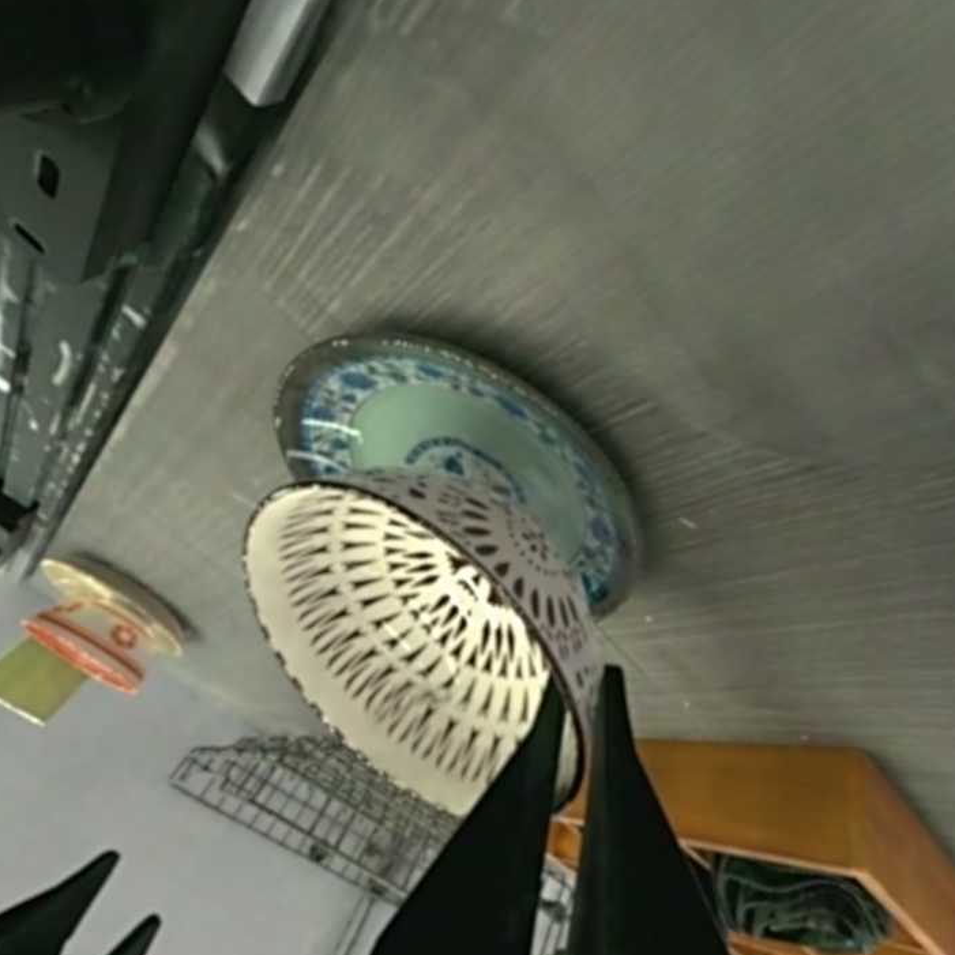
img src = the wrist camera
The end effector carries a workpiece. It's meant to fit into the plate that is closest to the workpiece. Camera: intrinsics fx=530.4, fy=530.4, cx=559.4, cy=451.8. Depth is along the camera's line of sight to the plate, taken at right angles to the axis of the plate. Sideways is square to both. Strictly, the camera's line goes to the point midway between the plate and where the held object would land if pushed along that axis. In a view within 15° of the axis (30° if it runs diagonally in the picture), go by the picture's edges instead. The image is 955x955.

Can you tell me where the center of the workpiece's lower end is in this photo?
(508, 550)
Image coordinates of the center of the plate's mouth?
(446, 514)
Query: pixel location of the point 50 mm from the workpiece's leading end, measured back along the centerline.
(417, 645)
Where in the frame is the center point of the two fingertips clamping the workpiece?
(582, 691)
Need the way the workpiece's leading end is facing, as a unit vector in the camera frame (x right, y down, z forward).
[0.45, -0.40, 0.80]
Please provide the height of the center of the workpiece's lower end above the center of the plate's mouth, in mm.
8.0 mm
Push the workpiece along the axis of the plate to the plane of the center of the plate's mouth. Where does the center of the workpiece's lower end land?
(517, 534)
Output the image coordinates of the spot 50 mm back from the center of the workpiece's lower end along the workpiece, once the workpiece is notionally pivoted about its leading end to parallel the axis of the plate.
(439, 678)
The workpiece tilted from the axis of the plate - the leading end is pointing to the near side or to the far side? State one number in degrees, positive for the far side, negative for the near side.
10
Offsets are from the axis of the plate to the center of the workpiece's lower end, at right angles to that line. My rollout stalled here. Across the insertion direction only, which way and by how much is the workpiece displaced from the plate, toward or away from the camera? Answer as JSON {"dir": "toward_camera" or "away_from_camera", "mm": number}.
{"dir": "toward_camera", "mm": 13.4}
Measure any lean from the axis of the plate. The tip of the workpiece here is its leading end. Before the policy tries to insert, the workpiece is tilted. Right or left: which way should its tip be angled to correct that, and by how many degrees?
Left, 12 degrees
